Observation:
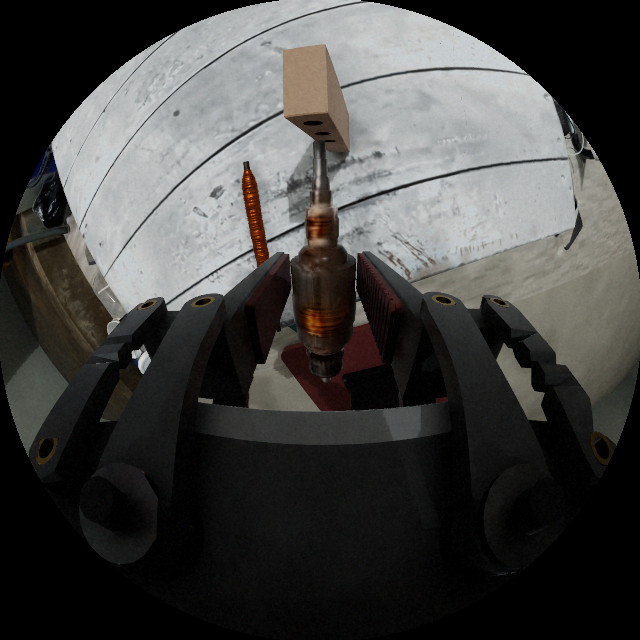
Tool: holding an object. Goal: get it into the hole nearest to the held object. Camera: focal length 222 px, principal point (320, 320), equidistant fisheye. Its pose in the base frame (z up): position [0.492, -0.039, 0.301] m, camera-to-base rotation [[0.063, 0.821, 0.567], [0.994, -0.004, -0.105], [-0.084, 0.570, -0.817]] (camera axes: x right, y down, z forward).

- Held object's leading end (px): (319, 141)
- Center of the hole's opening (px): (322, 133)
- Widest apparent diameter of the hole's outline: 16 px
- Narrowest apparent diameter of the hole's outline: 3 px
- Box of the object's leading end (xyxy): [312, 140, 325, 142]
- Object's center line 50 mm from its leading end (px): (322, 241)
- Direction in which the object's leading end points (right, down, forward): [-0.03, -0.83, -0.56]
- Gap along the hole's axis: 4.9 mm
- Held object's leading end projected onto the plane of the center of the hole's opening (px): (318, 131)

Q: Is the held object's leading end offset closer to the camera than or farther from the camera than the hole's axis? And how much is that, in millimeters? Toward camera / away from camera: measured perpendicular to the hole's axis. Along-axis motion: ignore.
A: Unclear from this view: somewhere between 10.0 mm closer and 0.0 mm. A closer look or another angle would help.

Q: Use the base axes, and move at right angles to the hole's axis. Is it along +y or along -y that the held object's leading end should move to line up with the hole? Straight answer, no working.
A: +y

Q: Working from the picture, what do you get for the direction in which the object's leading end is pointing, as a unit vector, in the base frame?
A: [-1.00, 0.03, -0.01]

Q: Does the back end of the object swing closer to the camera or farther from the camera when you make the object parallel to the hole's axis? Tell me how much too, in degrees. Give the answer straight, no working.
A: Farther, 0.6°

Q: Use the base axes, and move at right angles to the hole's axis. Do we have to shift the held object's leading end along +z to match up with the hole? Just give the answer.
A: No

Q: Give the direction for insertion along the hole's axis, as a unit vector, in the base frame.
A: [-1.00, 0.04, 0.00]
